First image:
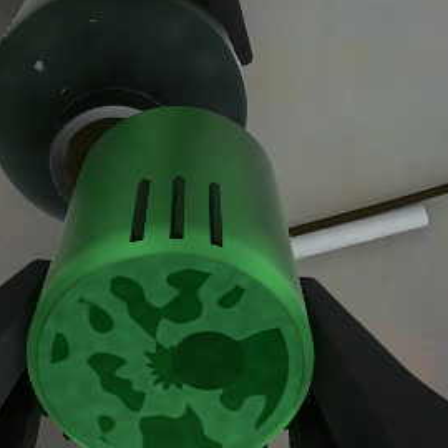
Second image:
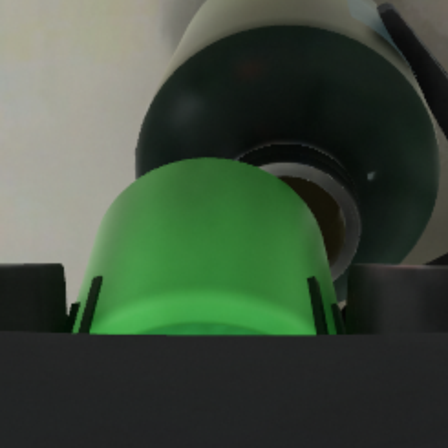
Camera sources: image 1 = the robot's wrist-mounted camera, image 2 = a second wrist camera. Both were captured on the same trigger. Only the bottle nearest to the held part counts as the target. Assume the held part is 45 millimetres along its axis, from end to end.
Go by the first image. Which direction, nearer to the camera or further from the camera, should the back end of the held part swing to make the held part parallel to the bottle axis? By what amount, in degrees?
0 degrees
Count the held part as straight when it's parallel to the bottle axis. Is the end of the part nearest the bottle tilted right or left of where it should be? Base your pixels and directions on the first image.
right
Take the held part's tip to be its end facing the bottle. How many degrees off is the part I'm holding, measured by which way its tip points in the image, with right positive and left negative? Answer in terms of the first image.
5°
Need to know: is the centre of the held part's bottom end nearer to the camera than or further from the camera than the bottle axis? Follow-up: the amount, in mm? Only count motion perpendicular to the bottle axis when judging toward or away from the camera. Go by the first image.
1 mm further
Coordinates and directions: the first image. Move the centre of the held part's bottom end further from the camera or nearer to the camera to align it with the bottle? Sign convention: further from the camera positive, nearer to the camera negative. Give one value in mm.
-1
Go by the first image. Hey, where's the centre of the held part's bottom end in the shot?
[177, 198]
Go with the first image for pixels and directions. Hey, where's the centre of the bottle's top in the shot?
[114, 167]
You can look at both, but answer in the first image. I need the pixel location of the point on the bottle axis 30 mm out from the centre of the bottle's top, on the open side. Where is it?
[110, 250]
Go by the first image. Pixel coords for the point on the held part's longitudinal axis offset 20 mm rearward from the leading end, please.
[174, 259]
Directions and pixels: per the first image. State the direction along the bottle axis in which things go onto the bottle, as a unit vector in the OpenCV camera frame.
[-0.06, -0.37, 0.93]
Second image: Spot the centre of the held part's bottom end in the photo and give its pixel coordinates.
[208, 266]
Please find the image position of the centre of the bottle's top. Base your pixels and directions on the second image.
[285, 234]
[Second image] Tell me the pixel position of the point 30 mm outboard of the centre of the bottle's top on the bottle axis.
[281, 328]
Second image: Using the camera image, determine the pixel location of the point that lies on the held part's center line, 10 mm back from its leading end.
[207, 297]
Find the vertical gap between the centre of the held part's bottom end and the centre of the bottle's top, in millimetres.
12
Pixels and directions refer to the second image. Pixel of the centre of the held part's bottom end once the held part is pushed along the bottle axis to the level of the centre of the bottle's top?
[215, 232]
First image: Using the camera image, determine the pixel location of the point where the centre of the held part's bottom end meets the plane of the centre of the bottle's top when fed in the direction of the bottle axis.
[174, 169]
